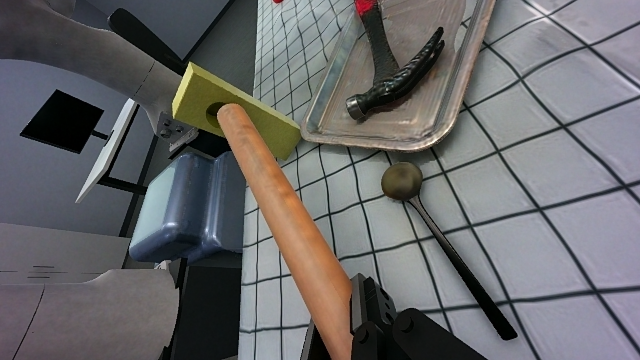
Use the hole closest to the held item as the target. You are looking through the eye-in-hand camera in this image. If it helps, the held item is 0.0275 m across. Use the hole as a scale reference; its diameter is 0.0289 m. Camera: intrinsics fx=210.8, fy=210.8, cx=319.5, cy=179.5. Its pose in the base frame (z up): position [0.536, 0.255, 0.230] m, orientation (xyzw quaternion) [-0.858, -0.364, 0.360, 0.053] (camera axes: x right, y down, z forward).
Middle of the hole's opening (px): (221, 115)
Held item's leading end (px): (231, 115)
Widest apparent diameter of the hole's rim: 30 px
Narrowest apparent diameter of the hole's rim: 26 px
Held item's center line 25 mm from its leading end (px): (239, 130)
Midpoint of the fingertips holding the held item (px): (347, 310)
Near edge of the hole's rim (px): (214, 102)
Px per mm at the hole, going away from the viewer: 1.0
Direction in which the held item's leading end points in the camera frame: [-0.51, -0.69, 0.51]
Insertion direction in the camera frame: [-0.48, -0.59, 0.66]

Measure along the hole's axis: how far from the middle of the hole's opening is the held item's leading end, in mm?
Unclear from this far: probably 0 to 23 mm. A closer look would help.
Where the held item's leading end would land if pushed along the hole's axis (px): (228, 108)
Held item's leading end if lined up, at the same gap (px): (224, 123)

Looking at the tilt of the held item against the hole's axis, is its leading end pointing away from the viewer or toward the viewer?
Toward

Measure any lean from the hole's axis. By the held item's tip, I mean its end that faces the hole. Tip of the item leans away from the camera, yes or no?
No

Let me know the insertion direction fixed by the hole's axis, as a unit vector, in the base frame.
[-1.00, 0.00, 0.00]

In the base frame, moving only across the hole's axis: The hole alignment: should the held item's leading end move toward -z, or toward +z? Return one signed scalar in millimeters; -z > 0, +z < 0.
-1

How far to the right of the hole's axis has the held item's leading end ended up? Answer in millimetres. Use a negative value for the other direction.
+9

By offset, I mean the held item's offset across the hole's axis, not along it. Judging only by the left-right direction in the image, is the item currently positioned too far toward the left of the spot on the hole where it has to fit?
No

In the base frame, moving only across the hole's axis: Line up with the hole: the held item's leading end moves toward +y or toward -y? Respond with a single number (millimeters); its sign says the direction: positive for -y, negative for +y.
+10

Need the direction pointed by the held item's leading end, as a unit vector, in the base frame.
[-0.98, 0.08, 0.16]

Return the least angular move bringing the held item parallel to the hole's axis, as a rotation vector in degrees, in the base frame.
[0, -9, 5]

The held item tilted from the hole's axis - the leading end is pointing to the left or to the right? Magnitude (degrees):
Left, 1.2°

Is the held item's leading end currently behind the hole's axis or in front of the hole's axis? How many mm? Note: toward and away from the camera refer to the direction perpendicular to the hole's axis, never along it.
In front, 5 mm

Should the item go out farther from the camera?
Yes
